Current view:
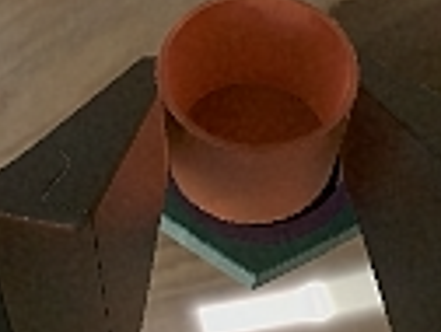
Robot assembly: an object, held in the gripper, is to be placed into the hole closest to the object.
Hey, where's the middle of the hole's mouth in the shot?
(263, 140)

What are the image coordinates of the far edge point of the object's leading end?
(256, 82)

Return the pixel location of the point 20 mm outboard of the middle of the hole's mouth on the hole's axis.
(268, 100)

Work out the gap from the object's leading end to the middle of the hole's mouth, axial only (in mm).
7.1 mm

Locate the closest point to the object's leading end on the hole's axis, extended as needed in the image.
(265, 127)

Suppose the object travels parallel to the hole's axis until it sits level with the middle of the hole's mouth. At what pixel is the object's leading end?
(250, 162)

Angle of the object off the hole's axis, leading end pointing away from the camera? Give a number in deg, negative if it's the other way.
-11.4

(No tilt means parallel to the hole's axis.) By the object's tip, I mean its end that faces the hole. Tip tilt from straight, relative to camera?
11.4° toward the camera.

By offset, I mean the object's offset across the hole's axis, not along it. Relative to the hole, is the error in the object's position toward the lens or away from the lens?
Toward the lens

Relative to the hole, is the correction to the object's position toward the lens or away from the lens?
Away from the lens
